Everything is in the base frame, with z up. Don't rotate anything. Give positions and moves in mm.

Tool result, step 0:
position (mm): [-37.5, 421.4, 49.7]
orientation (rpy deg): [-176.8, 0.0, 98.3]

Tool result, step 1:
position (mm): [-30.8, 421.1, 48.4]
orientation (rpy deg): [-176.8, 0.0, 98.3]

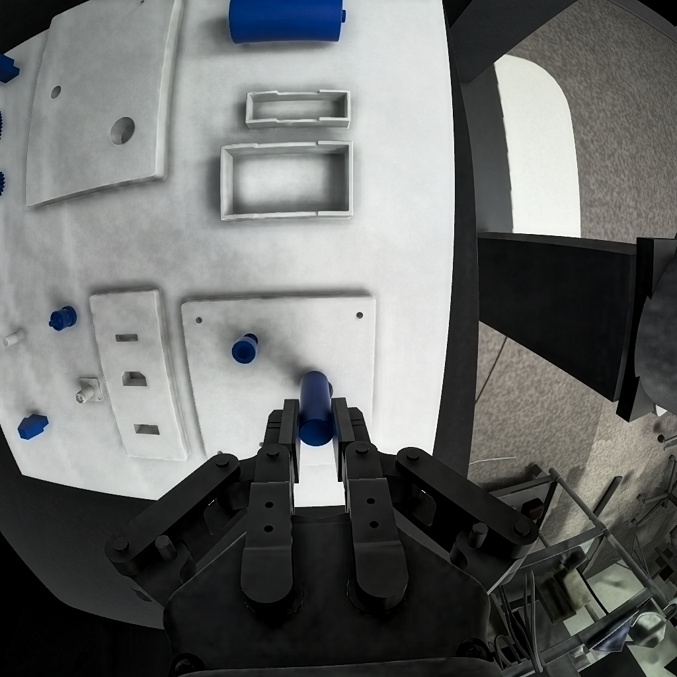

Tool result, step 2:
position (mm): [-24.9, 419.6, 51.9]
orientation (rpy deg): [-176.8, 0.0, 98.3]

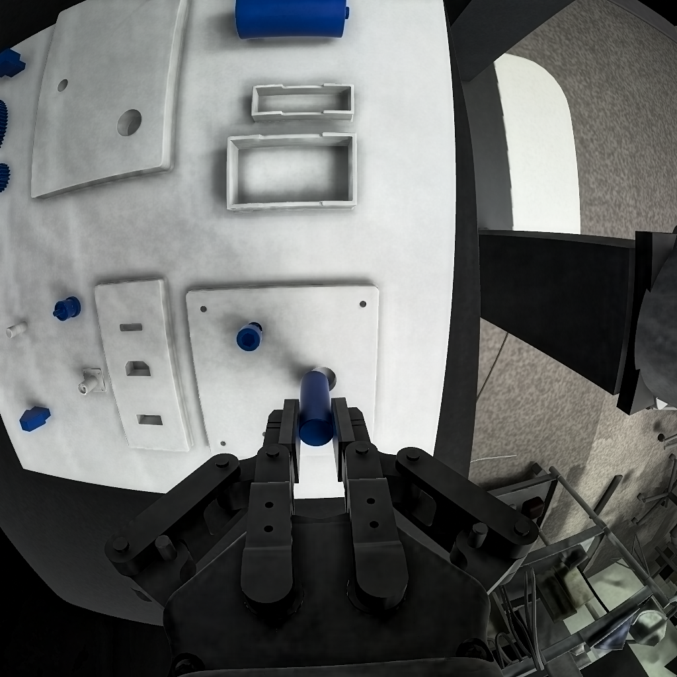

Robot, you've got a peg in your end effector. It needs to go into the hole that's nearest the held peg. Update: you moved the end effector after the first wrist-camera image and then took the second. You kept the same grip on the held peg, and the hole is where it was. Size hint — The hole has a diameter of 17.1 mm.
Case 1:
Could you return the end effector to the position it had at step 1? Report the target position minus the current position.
[-5.9, 1.5, -3.5]
